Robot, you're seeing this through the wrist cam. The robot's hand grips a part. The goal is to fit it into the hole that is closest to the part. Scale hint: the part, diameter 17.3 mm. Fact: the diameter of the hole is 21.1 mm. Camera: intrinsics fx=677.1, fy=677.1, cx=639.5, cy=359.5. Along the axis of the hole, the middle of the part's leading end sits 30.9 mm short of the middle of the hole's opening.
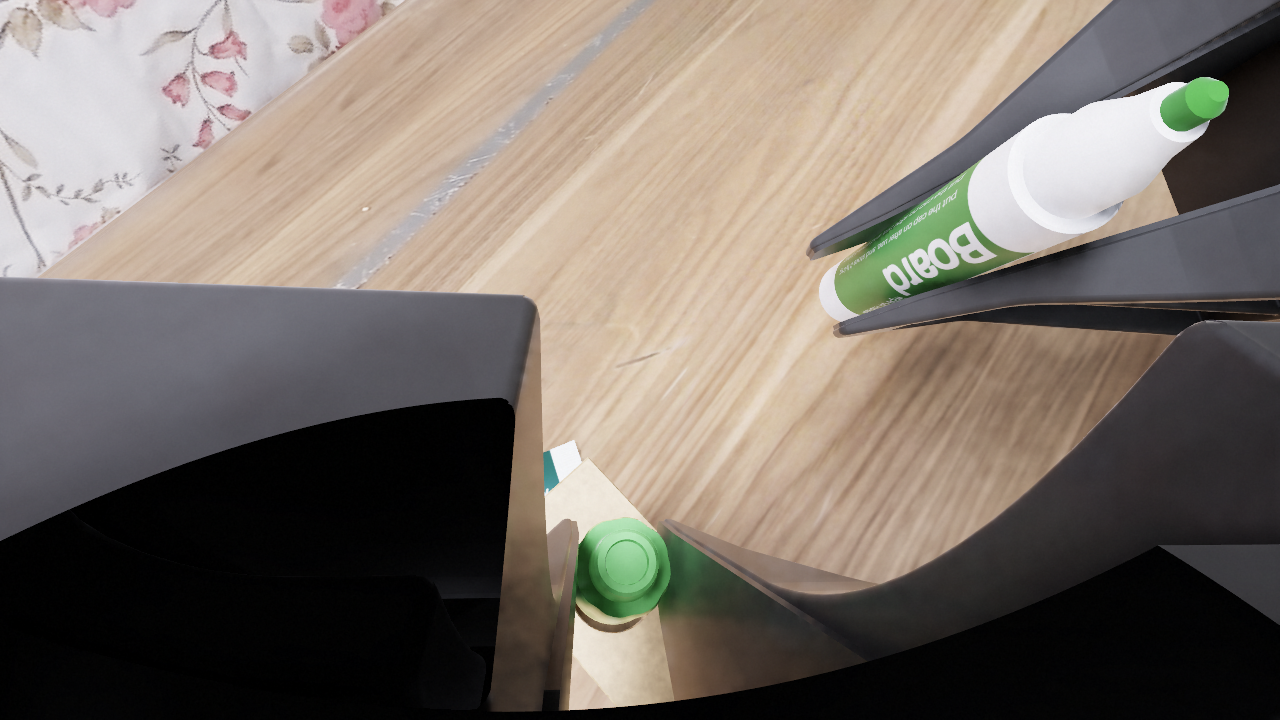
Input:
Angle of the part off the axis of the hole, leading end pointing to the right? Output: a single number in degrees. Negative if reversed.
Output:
-4
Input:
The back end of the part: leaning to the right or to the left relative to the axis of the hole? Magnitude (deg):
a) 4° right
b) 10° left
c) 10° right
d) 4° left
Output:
a
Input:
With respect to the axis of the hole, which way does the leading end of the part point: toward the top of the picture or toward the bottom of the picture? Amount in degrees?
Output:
2° down
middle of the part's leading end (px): [613, 577]
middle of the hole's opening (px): [612, 585]
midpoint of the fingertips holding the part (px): [611, 537]
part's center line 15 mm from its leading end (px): [620, 569]
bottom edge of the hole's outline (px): [612, 633]
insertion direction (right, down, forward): [-0.05, 0.36, 0.93]
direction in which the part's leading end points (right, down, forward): [-0.11, 0.39, 0.92]
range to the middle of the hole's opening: 17.1 cm
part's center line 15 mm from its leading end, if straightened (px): [614, 572]
